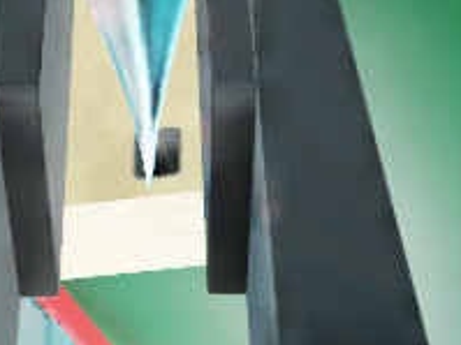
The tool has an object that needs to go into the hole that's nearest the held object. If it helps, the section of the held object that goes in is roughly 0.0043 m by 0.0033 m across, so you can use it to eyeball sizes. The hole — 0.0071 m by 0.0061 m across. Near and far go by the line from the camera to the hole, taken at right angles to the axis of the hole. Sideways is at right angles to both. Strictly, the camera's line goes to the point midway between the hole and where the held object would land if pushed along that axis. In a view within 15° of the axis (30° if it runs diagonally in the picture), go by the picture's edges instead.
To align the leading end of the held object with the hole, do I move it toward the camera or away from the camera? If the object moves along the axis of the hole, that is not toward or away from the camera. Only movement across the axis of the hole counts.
Away
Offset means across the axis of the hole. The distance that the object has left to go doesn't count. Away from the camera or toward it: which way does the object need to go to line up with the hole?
away
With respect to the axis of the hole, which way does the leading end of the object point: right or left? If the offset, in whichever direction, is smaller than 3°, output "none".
Left
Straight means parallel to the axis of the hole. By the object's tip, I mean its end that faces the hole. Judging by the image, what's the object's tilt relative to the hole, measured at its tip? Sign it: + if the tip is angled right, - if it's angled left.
-12°
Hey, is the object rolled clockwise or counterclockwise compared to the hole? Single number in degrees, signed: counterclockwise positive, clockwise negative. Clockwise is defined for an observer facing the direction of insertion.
11
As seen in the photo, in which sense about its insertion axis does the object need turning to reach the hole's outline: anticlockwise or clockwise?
clockwise
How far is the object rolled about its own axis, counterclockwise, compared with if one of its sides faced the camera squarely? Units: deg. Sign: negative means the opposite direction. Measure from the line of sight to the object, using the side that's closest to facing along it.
8
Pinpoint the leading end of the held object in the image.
(148, 177)
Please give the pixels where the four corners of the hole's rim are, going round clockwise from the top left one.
(136, 133), (179, 128), (179, 173), (135, 178)
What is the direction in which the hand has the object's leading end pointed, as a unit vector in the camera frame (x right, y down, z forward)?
[0.00, 0.55, 0.83]
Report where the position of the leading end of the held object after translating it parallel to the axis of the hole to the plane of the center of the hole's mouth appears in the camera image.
(162, 206)
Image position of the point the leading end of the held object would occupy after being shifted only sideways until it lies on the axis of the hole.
(143, 123)
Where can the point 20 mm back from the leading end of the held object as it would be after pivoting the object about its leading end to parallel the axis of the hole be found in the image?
(106, 94)
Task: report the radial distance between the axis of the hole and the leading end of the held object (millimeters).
8.3
